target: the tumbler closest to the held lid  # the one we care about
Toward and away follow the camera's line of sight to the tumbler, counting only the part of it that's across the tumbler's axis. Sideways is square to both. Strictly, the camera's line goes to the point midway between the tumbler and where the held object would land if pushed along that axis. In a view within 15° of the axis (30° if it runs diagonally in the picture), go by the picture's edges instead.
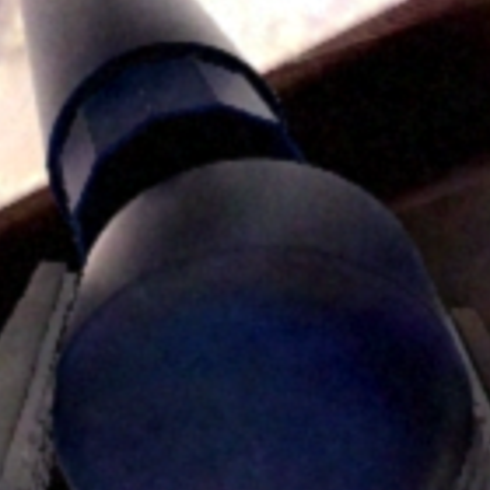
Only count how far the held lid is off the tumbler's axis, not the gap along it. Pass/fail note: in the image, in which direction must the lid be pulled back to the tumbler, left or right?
Left

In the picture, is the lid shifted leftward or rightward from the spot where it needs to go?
It's shifted rightward.

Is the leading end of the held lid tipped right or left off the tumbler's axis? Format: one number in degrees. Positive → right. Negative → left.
12

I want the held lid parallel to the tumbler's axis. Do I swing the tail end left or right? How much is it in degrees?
right, 12°

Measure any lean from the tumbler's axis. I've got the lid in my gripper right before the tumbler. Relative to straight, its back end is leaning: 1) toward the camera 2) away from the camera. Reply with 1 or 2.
1

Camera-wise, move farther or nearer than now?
Farther

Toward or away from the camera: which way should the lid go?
Away from the camera
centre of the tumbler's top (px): (197, 219)
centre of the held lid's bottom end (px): (252, 317)
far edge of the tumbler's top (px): (238, 306)
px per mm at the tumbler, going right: 4.2
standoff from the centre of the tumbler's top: 43.1 mm
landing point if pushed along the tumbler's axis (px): (199, 206)
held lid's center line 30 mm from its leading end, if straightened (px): (306, 430)
